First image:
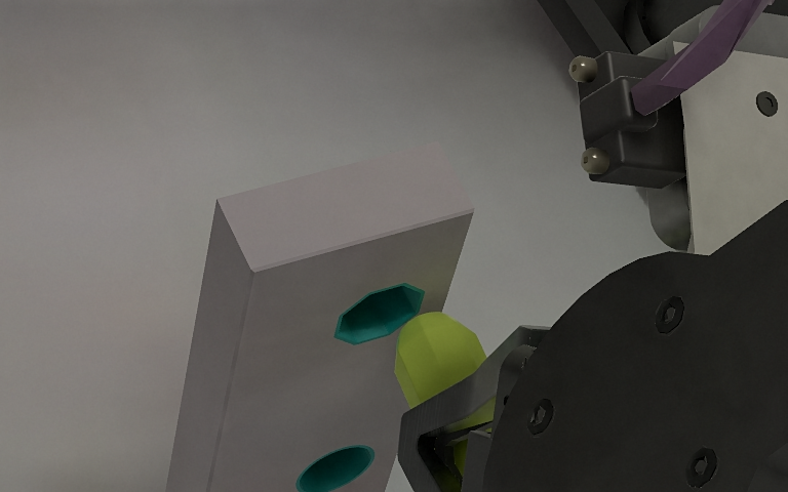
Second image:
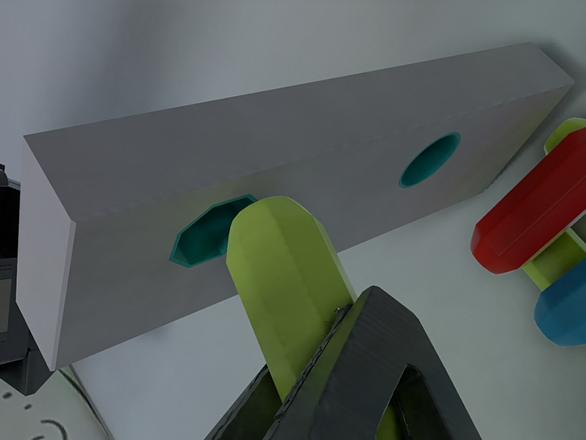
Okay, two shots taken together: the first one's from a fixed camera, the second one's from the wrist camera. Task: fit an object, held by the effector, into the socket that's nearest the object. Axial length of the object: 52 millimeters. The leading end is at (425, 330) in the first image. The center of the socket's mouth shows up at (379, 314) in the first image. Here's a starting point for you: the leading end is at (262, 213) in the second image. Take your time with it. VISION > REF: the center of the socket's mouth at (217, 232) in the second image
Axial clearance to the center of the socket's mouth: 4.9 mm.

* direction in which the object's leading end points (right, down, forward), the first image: [-0.32, -0.70, 0.64]
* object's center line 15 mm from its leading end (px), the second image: (292, 281)
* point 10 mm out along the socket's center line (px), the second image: (243, 269)
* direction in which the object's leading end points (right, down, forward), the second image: [-0.39, -0.84, 0.38]
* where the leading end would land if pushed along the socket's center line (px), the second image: (248, 195)
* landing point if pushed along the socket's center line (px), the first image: (416, 313)

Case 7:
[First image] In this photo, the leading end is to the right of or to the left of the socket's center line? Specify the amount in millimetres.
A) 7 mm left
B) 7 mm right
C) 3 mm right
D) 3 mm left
B

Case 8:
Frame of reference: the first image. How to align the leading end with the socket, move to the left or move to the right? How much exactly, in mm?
7 mm left

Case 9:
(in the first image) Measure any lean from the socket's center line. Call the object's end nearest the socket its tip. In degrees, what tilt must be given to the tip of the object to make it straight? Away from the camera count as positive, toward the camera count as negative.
-11°

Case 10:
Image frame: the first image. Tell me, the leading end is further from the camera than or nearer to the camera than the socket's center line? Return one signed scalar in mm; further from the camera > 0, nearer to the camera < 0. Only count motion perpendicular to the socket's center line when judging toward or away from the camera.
8

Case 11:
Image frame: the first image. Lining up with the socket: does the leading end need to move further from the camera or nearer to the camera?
nearer

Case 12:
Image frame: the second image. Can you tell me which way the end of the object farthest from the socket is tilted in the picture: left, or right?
Left

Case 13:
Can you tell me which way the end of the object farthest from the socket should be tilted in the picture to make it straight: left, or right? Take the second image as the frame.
Right
